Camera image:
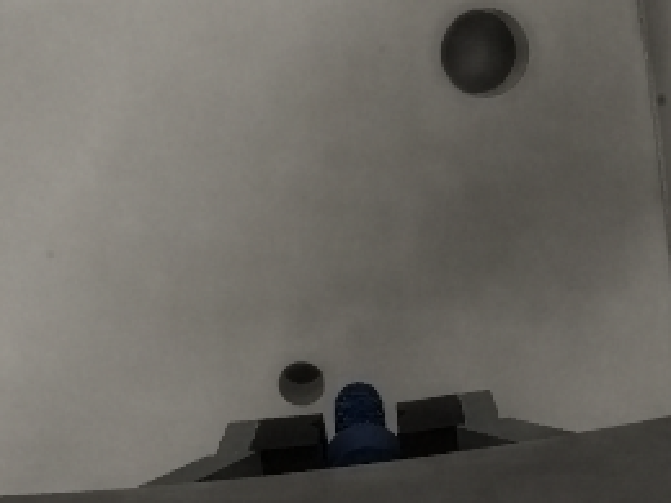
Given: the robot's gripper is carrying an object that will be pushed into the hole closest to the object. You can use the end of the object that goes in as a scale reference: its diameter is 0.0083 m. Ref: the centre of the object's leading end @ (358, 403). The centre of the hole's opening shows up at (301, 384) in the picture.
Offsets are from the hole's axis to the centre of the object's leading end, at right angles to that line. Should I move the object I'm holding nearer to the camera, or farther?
I should move it farther.
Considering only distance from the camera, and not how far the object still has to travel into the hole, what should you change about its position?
Move it farther from the camera
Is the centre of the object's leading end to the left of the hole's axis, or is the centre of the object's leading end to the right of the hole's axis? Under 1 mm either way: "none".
Right
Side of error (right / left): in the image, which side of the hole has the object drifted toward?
Right
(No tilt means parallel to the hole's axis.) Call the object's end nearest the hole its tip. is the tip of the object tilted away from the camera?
no
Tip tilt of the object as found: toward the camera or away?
As found, the tip is tilted 6° toward the camera.
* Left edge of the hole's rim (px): (278, 385)
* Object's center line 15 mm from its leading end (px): (363, 442)
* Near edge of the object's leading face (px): (357, 381)
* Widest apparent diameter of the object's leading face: 48 px
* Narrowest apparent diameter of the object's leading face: 42 px
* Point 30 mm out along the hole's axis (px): (300, 438)
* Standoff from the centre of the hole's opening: 24.5 mm
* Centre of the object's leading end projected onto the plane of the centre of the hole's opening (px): (352, 362)
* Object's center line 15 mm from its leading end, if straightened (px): (362, 433)
